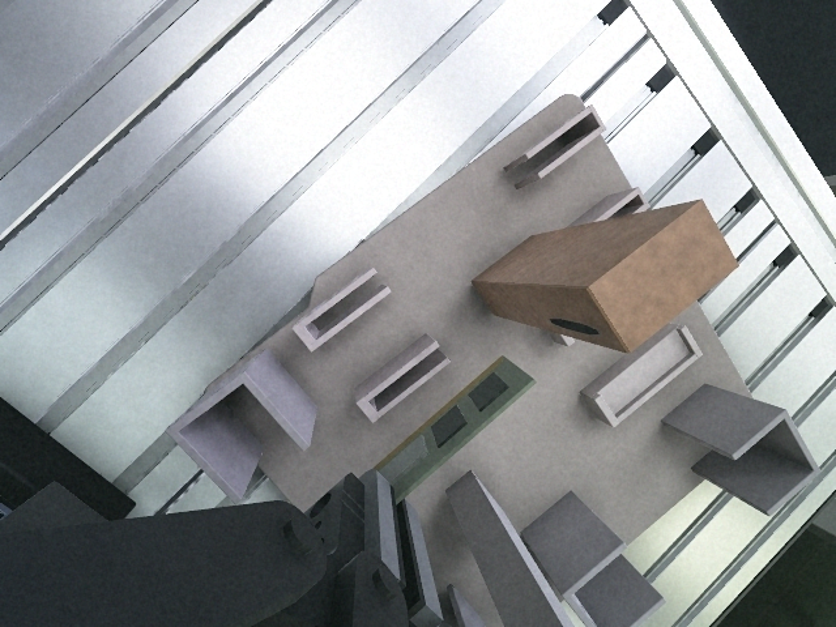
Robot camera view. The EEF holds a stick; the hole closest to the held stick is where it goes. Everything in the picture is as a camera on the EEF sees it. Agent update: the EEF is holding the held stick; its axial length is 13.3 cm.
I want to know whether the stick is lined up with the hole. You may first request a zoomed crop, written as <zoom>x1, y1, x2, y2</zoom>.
<zoom>270, 260, 620, 610</zoom>
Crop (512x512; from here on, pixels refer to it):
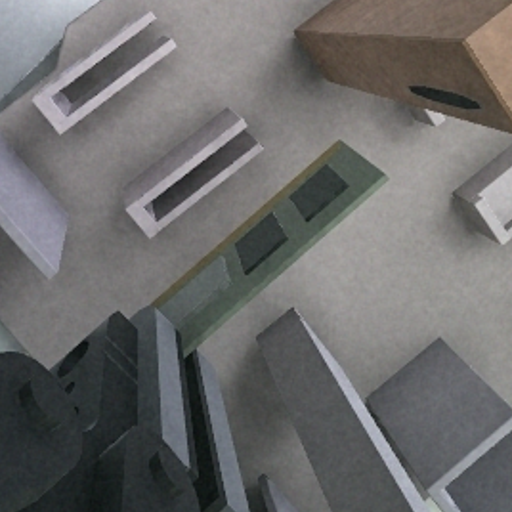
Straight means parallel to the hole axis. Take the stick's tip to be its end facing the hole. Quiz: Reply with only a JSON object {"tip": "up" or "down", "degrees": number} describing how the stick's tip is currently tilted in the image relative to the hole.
{"tip": "up", "degrees": 3}
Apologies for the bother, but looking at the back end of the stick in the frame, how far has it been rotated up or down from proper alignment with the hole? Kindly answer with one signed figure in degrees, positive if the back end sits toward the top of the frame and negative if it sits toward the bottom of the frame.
-3°
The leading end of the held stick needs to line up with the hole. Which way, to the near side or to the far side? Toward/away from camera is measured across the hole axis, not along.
far side
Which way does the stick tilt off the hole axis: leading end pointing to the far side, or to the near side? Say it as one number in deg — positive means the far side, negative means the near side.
-6
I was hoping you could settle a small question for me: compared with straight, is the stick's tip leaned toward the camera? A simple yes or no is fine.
Yes
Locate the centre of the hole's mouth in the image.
[440, 96]
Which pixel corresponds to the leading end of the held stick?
[362, 156]
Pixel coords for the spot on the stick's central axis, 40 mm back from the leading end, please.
[203, 295]
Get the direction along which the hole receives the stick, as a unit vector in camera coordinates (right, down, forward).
[0.80, -0.60, 0.07]
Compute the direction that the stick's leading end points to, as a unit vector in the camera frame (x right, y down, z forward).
[0.75, -0.66, -0.01]
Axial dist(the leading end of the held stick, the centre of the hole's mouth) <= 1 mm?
no
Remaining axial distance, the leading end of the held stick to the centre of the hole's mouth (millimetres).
20.4 mm
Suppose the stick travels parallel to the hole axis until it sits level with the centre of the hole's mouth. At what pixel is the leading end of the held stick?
[445, 92]
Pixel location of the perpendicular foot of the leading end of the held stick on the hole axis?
[360, 159]
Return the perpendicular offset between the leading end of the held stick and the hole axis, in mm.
3.8 mm
